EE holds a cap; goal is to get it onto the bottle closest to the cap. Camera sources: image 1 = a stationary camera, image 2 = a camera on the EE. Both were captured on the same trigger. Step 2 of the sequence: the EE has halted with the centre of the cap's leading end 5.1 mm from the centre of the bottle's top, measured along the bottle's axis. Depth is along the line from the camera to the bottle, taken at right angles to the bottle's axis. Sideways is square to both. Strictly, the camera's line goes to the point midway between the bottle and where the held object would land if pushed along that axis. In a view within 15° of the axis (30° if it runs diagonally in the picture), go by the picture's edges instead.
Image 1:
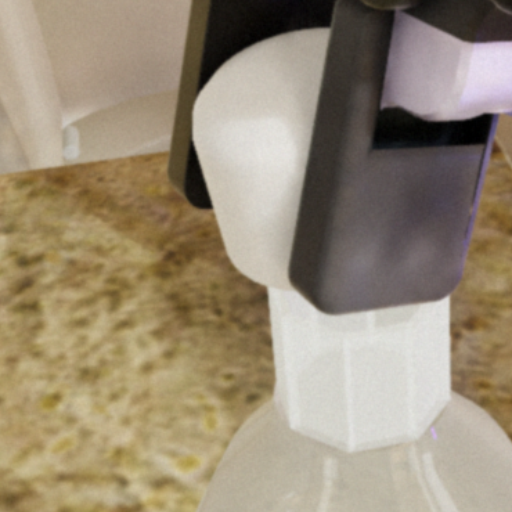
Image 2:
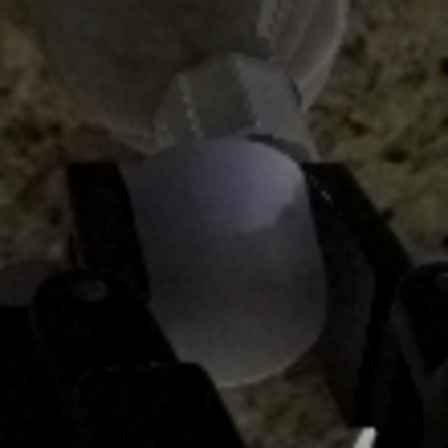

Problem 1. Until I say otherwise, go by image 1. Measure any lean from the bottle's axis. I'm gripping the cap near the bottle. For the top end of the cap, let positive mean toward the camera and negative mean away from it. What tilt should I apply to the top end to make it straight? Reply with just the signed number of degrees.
-3.8

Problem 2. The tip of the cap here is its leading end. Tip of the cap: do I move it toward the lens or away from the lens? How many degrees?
Toward the lens, 3.8°

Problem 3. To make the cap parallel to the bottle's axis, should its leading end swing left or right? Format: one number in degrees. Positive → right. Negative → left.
-8.8

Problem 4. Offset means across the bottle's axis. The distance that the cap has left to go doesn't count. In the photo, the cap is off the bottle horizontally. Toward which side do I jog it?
The right side

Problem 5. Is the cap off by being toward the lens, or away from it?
Away from the lens, 7.1 mm.

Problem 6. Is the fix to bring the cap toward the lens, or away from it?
Toward the lens, 7.1 mm.

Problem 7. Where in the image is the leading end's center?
(331, 220)

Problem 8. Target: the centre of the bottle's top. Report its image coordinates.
(356, 283)

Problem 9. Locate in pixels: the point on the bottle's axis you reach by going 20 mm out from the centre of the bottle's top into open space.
(349, 148)

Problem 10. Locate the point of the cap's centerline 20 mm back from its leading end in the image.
(298, 93)

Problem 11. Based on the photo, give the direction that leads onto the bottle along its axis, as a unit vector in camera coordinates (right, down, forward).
[0.10, 0.86, 0.50]

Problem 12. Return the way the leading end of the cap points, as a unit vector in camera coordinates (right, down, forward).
[0.25, 0.81, 0.54]

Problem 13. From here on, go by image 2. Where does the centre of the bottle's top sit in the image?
(251, 189)

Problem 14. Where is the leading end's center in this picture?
(207, 206)

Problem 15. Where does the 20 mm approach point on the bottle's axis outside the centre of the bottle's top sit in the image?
(280, 286)

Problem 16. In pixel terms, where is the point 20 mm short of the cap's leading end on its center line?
(226, 325)

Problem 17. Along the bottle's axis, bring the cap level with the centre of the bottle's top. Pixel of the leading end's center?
(201, 183)

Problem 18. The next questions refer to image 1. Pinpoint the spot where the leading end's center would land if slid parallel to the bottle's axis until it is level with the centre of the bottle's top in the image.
(333, 252)

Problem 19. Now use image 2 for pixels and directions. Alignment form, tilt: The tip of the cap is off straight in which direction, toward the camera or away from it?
The tip is off straight by 8.5° toward the camera.

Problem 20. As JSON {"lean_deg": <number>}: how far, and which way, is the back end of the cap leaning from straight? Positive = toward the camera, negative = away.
{"lean_deg": -8.5}
